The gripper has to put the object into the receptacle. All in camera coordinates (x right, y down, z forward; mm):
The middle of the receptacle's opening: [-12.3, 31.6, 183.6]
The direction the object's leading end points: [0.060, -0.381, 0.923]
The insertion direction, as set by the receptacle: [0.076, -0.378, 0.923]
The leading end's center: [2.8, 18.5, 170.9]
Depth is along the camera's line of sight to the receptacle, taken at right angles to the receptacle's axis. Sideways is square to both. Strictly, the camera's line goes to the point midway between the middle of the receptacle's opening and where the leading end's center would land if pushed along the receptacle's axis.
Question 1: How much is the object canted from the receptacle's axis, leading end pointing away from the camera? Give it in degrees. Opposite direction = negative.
0.0

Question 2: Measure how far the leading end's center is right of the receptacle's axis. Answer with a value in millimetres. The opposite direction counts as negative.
12.3

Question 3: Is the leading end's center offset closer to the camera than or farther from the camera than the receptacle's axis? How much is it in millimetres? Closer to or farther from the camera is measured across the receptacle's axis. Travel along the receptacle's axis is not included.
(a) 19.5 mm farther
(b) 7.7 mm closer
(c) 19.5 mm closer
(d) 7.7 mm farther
c

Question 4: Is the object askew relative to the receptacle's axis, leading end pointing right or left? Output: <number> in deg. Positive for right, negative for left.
-0.9
